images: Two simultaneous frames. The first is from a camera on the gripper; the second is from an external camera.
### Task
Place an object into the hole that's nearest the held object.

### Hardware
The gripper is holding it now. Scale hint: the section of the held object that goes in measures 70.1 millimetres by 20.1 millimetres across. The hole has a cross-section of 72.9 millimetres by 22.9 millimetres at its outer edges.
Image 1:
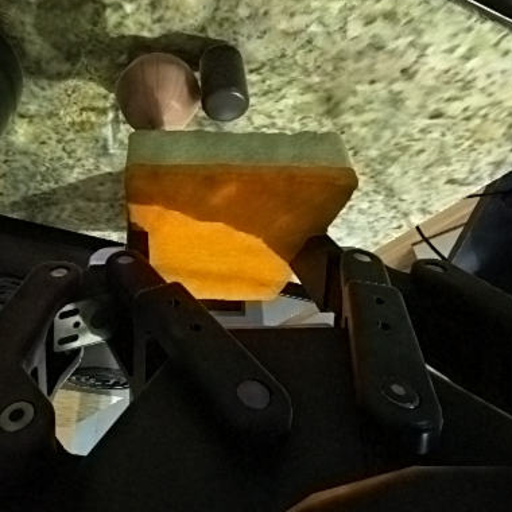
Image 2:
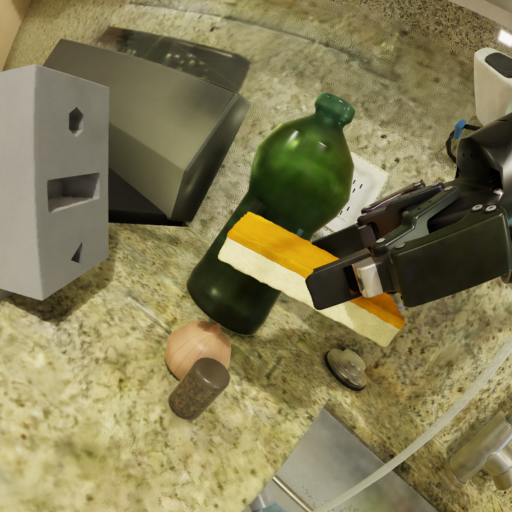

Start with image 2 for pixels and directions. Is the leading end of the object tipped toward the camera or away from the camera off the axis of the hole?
Away

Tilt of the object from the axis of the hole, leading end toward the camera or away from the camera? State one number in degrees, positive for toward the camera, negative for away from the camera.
-2

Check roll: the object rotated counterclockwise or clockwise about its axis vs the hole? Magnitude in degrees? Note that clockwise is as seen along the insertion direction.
0 deg

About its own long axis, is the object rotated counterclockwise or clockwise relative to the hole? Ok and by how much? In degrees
0 deg

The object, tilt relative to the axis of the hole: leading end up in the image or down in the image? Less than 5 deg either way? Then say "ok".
Up

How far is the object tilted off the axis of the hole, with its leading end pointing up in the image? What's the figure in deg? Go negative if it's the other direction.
21
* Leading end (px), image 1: (204, 281)
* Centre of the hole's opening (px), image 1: (198, 299)
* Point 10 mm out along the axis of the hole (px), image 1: (198, 300)
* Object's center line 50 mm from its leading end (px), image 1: (215, 242)
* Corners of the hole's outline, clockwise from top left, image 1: (152, 284), (244, 284), (246, 316), (152, 315)
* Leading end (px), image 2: (234, 230)
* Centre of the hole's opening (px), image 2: (76, 190)
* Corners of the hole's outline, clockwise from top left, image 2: (46, 180), (99, 172), (99, 198), (48, 214)
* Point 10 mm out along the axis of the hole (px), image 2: (87, 191)
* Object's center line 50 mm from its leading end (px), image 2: (303, 266)
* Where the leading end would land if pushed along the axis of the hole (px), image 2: (73, 213)
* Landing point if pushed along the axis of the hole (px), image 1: (204, 276)

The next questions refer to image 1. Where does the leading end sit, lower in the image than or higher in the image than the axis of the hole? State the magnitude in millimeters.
Higher, 17.0 mm
